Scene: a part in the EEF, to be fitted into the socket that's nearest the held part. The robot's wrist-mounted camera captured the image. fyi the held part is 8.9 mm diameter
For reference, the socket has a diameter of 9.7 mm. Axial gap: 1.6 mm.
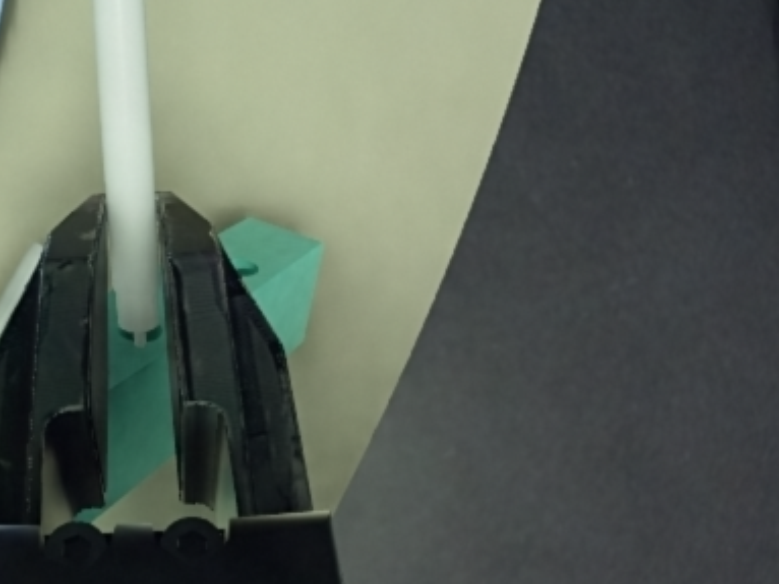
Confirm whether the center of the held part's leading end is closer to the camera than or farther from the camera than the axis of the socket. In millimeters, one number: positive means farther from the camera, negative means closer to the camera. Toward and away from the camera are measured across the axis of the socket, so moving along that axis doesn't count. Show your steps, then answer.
Leading end at (140, 346), socket at (139, 329)
Gap along the axis ≈ 1.6 mm
Pushed straight in, it lands at (139, 353)
Its miss has a component of 24.1 px closer to the camera
Scale that way ≈ 2.62 px/mm
Offset = 24.1 / 2.62 = 9.2 mm
Final answer: -9.2
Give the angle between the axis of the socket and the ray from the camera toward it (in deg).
59
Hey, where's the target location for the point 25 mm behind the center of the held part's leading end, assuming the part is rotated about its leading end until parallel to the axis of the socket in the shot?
(152, 230)
